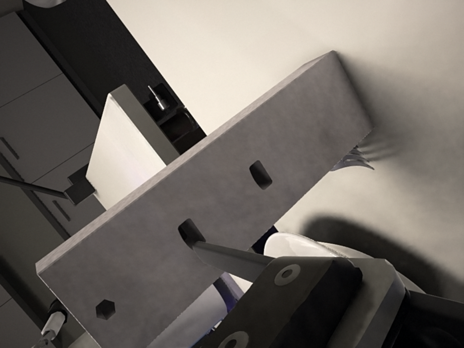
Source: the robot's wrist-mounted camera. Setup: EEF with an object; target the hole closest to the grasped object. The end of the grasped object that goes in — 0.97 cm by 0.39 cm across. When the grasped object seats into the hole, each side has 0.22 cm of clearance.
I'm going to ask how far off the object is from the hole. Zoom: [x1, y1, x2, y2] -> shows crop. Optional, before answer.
[120, 150, 250, 280]
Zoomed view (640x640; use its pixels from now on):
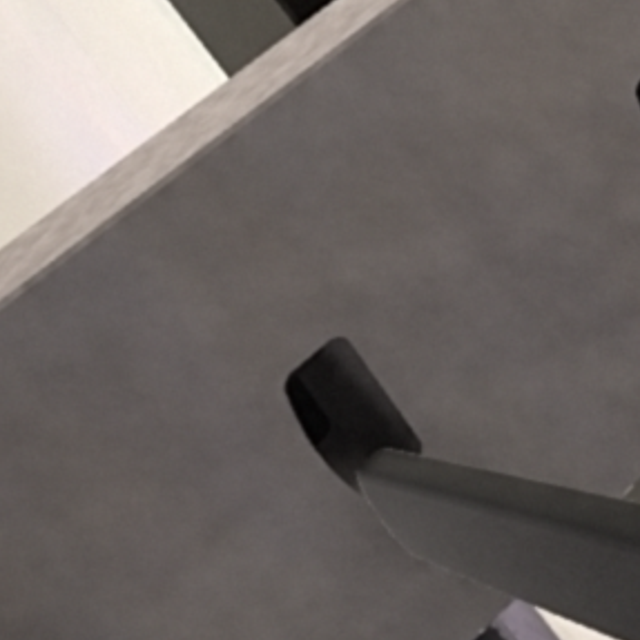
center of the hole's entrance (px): (350, 420)
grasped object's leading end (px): (391, 500)
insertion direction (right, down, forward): [-0.47, 0.05, 0.88]
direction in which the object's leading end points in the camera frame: [-0.45, 0.05, 0.89]
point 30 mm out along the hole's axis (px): (498, 454)
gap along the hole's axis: 24 mm
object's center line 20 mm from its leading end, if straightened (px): (508, 537)
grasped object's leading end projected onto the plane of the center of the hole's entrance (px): (283, 466)
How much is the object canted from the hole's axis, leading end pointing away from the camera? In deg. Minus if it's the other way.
1
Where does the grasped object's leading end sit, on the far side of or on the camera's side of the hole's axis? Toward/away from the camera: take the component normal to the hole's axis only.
camera's side
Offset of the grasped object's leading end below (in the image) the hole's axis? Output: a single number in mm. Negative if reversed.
5
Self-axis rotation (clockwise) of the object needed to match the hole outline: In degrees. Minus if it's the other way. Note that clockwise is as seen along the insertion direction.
-1
